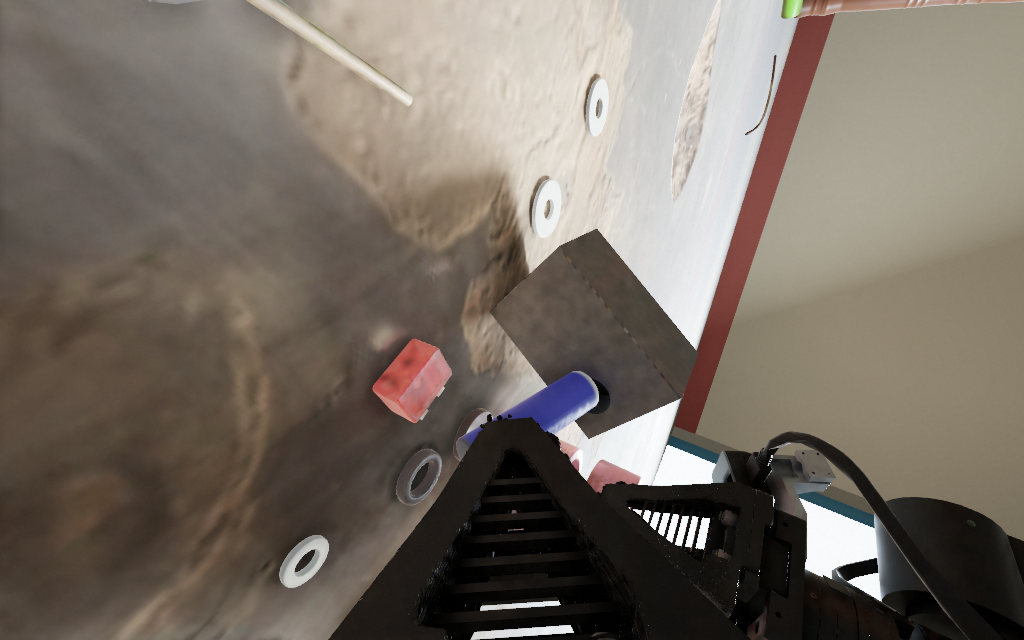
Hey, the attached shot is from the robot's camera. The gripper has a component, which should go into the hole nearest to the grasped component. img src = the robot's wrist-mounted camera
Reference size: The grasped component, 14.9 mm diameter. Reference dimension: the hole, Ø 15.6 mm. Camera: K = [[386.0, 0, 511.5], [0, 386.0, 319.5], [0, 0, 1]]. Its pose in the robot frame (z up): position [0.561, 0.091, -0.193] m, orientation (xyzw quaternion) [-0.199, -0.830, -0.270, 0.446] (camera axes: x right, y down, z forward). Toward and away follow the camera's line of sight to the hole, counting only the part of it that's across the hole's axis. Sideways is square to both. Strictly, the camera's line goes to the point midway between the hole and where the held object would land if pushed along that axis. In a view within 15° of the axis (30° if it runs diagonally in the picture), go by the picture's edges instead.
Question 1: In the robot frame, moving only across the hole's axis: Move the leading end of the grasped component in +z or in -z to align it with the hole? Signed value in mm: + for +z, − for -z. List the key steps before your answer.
Move right ≈ 3.1 mm, along [0.10, 0.36, 0.93]
Move away from the camera ≈ 4.2 mm, along [0.24, 0.90, -0.37]
z: 3.1 × 0.93 + 4.2 × -0.37 = 1.3 mm
Answer: 1.3

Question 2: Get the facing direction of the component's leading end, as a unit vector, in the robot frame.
[-0.94, 0.16, 0.32]

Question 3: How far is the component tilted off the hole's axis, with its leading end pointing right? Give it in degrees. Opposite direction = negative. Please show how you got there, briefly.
Leading end at [586, 387]
20 mm back along its center line: [547, 411]
If it were straight, that would be at [563, 416]
The difference has a component of 15.7 px left
At about 3.03 px/mm, that's 15.7 / 3.03 = 5.2 mm
Its tail end leans asin(5.2 / 20) = 15° that way, so its leading end points right
Answer: 15

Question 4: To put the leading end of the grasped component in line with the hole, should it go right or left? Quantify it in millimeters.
3.1 mm right

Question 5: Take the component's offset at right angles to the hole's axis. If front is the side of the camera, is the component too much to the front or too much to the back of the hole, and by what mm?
Too much to the front, 4.2 mm.

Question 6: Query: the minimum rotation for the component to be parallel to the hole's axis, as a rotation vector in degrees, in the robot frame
[-5, -18, -5]

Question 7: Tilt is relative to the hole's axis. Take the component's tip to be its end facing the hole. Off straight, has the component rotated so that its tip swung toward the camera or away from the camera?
Toward the camera

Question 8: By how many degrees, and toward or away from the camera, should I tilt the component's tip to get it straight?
12 degrees, away from the camera.

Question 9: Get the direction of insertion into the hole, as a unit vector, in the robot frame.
[-0.97, 0.26, 0.00]
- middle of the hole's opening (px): [590, 396]
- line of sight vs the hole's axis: 39 deg
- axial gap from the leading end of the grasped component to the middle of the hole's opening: 2.4 mm
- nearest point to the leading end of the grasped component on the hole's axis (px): [588, 399]
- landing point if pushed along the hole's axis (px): [588, 383]
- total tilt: 19 deg
